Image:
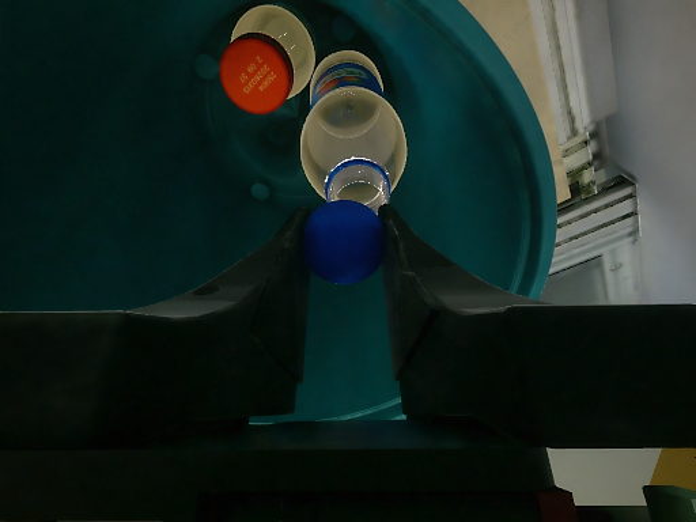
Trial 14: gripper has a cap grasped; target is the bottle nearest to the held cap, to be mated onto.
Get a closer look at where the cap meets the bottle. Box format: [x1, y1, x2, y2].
[250, 140, 400, 290]
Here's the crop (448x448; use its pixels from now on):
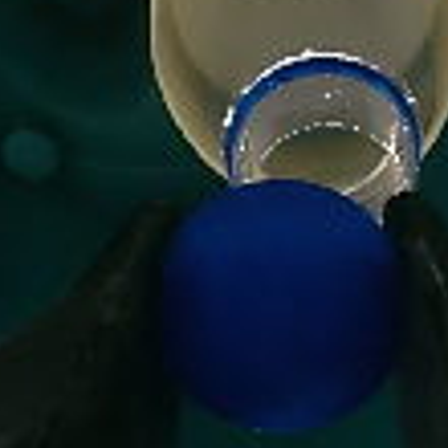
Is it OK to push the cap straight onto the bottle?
Not yet. Swing the cap's back end 4 degrees to the far side, pivoting on its leading end. Shift the cap 7.3 mm right. Then slide it straight on.
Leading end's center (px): (280, 286)
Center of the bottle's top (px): (327, 195)
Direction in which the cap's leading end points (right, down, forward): [-0.02, -0.57, 0.82]
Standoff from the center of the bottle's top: 23.2 mm
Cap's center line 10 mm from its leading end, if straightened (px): (282, 332)
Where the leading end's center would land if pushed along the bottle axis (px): (277, 197)
